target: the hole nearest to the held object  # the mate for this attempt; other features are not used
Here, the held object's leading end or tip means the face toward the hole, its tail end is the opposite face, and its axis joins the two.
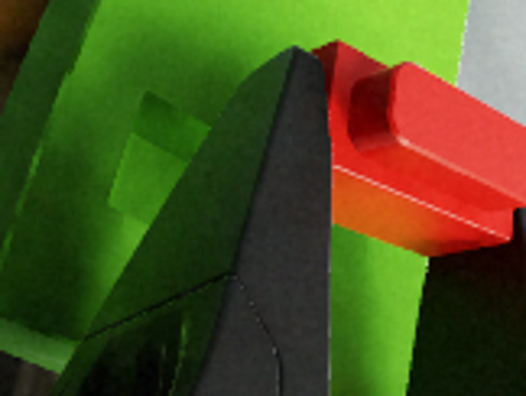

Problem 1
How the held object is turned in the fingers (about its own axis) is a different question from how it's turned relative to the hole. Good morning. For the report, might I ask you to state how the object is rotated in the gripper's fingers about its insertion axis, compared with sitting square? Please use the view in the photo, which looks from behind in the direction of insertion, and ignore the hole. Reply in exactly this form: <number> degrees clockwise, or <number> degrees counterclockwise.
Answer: 3 degrees counterclockwise
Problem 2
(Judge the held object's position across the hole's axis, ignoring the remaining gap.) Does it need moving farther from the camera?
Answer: No.
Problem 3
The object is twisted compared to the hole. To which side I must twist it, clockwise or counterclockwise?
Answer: Clockwise
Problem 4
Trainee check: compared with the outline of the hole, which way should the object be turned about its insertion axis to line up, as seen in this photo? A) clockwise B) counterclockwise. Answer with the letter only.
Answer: A
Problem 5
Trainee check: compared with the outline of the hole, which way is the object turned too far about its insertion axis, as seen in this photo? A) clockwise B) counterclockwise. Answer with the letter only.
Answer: B
